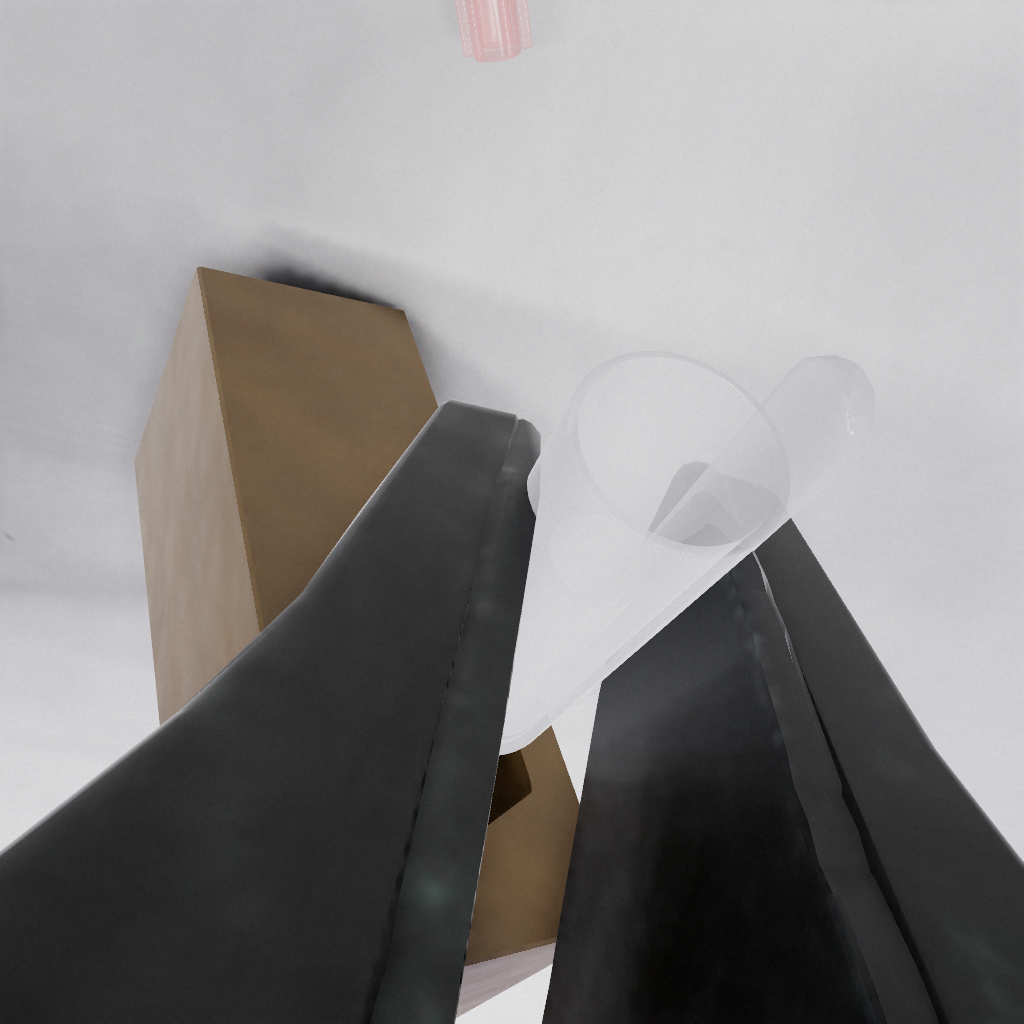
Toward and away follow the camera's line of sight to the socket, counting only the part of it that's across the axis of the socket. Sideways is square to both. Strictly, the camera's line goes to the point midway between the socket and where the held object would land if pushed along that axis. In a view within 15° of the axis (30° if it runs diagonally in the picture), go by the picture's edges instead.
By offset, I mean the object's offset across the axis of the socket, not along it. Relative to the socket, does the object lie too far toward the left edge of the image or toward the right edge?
It lies too far toward the left edge.

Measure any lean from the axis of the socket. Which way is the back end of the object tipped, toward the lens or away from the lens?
Toward the lens

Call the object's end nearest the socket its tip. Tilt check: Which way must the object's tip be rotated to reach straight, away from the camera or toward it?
The tip must be rotated 20° toward the camera.
